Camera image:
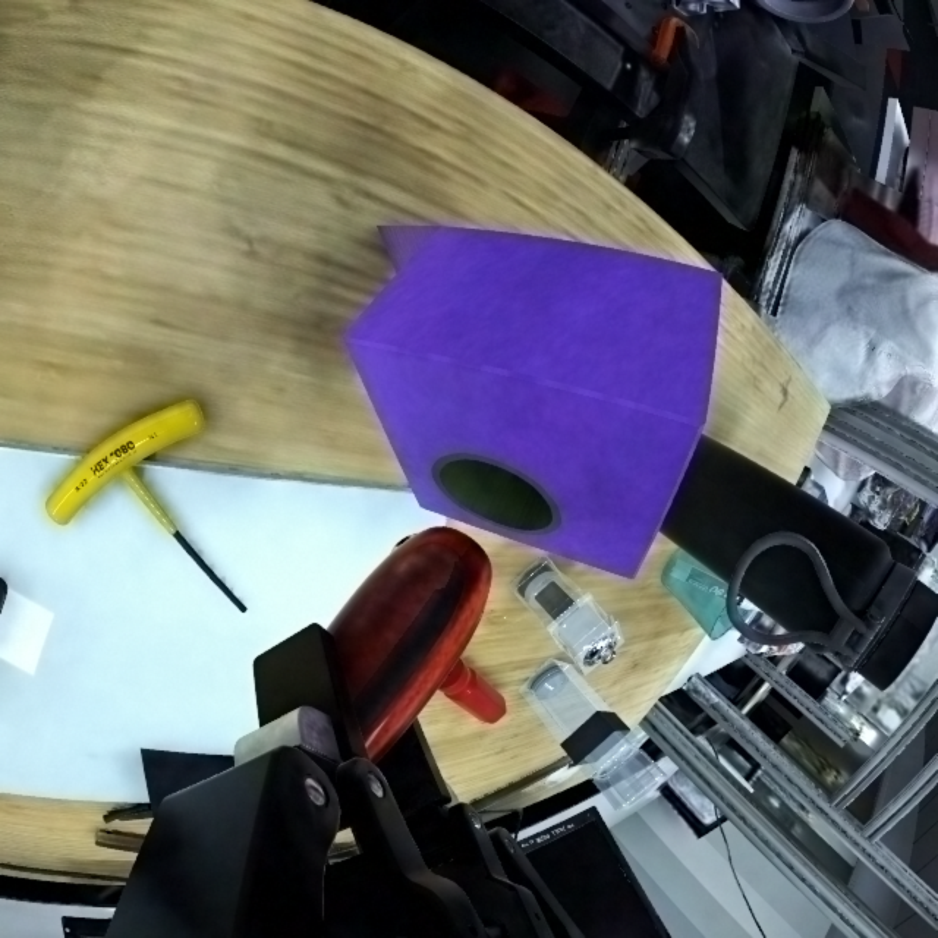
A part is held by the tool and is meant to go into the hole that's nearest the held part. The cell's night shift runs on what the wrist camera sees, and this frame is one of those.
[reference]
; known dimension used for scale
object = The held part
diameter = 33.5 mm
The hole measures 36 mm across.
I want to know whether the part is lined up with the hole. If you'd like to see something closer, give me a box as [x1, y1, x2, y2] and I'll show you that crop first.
[230, 410, 650, 830]
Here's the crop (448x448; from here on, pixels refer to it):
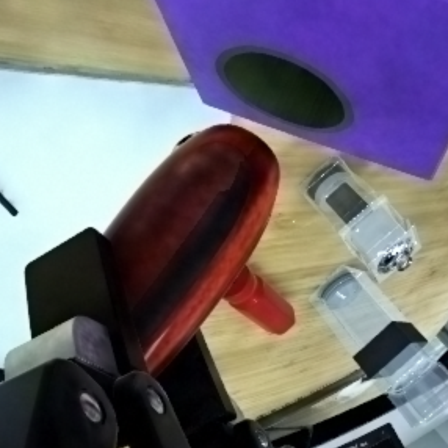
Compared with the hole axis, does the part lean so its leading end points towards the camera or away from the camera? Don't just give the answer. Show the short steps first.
If it were straight, the part would be seen about 71° from end-on
It's seen about 66° from end-on
Its rear end leans 71 - 66 = 5° towards the camera, so its leading end points away from the camera
Answer: Away
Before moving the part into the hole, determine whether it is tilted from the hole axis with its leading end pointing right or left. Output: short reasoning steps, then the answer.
Leading end at (251, 141)
50 mm back along its center line: (142, 292)
If it were straight, that would be at (169, 308)
The difference has a component of 30.3 px left
At about 4.07 px/mm, that's 30.3 / 4.07 = 7.4 mm
Its rear end leans asin(7.4 / 50) = 9° that way, so its leading end points right
Answer: Right
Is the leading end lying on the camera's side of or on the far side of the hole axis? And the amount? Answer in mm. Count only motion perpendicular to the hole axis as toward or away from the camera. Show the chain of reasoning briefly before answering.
Leading end at (251, 141), hole at (283, 93)
Gap along the axis ≈ 14.5 mm
Pushed straight in, it lands at (273, 98)
Its miss has a component of 9.1 px away from the camera
Scale that way ≈ 1.48 px/mm
Offset = 9.1 / 1.48 = 6.1 mm
Answer: Far side, 6.1 mm
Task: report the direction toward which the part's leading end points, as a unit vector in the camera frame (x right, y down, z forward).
[0.53, -0.67, 0.52]
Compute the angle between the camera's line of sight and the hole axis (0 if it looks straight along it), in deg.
65°
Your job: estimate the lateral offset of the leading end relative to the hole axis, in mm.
6.4 mm
